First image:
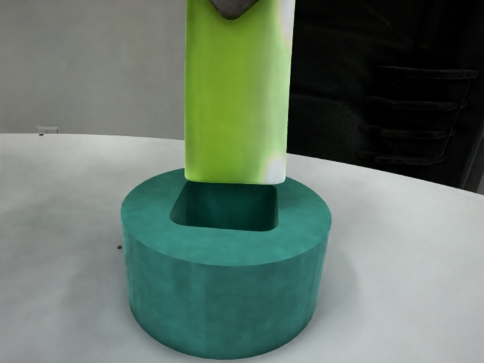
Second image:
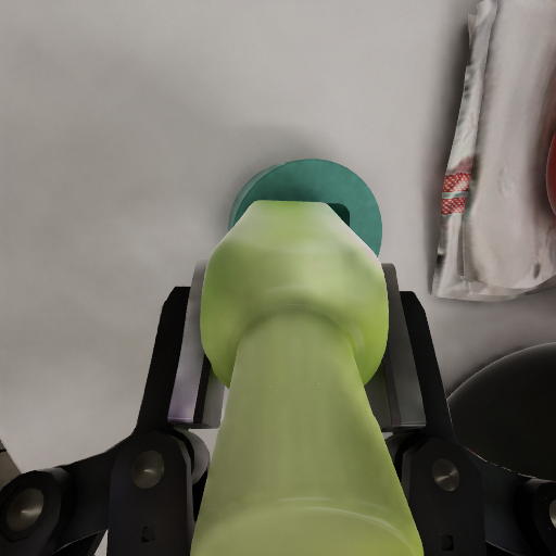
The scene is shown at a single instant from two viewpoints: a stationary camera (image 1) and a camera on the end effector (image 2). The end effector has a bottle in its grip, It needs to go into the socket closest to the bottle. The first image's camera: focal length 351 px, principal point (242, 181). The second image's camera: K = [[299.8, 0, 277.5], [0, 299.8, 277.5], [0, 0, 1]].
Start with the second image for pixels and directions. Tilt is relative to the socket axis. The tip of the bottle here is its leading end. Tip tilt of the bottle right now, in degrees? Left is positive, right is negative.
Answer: -12°

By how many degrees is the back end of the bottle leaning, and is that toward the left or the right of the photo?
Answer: 12°, toward the left.

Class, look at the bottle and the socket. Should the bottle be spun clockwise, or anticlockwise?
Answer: anticlockwise

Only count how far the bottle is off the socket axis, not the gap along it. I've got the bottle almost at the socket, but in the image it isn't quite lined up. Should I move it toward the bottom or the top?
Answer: bottom

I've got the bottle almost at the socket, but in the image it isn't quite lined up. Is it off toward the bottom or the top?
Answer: top

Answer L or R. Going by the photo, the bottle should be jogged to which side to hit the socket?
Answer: R

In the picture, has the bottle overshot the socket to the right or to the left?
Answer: It has overshot to the left.

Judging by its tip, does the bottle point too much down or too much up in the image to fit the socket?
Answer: up

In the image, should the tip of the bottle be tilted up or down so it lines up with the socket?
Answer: down

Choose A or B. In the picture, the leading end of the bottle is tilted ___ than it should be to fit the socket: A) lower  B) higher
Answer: B
